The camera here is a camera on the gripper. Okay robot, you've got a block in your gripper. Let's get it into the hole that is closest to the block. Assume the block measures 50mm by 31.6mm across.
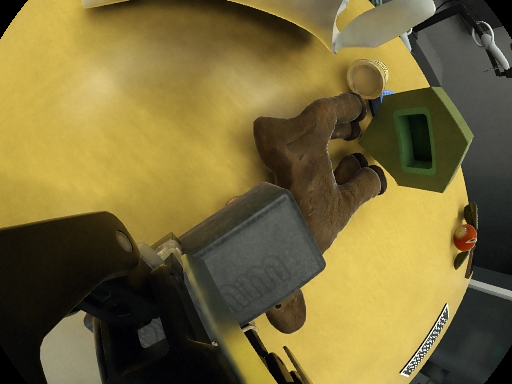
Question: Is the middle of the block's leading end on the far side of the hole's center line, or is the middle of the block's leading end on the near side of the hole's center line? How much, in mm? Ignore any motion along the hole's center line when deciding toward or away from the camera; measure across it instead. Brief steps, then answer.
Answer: Leading end at [298, 222], hole at [415, 141]
Gap along the axis ≈ 150.7 mm
Pushed straight in, it lands at [423, 151]
Its miss has a component of 2.7 px to the near side
Scale that way ≈ 0.85 px/mm
Offset = 2.7 / 0.85 = 3.2 mm
=> 3.2 mm to the near side
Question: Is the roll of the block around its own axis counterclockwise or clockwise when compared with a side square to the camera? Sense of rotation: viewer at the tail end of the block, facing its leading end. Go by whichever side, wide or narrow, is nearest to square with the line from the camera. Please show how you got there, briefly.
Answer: Across its leading end, its midline runs from [276, 183] to [314, 254]
Square to the camera, that would run from [270, 185] to [325, 259]
So it's rolled about 32° clockwise
=> Clockwise
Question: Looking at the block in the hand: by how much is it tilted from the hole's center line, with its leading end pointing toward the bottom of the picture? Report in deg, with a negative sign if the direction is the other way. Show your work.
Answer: Leading end at [298, 222]
30 mm back along its center line: [249, 257]
If it were straight, that would be at [244, 248]
The difference has a component of 11.1 px toward the bottom of the picture
At about 2.06 px/mm, that's 11.1 / 2.06 = 5.4 mm
Its tail end leans asin(5.4 / 30) = 10° that way, so its leading end points toward the top of the picture
=> -10
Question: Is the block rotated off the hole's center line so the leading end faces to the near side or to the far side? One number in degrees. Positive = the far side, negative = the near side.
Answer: -9
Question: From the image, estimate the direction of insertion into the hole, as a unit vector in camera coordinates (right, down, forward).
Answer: [0.89, -0.36, 0.28]
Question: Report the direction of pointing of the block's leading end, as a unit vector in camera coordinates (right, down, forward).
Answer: [0.82, -0.55, 0.16]
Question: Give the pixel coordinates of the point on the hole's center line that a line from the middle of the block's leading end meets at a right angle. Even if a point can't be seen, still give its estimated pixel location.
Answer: [286, 204]
